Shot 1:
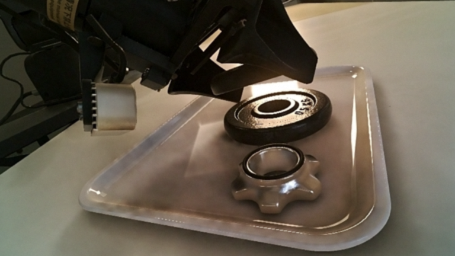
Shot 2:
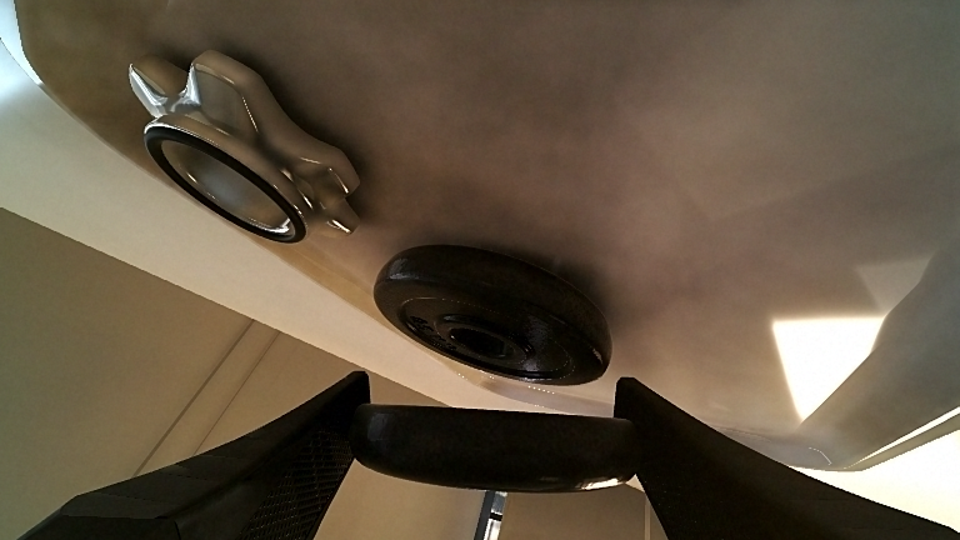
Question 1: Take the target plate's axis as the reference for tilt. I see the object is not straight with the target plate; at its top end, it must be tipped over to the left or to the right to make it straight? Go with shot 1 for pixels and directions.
It must be tipped to the right.
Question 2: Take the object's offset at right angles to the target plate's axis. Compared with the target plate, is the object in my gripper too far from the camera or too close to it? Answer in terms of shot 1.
It's too far from the camera.
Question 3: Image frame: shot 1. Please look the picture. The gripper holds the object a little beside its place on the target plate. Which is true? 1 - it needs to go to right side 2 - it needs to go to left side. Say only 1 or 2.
1
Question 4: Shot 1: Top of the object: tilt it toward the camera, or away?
Toward
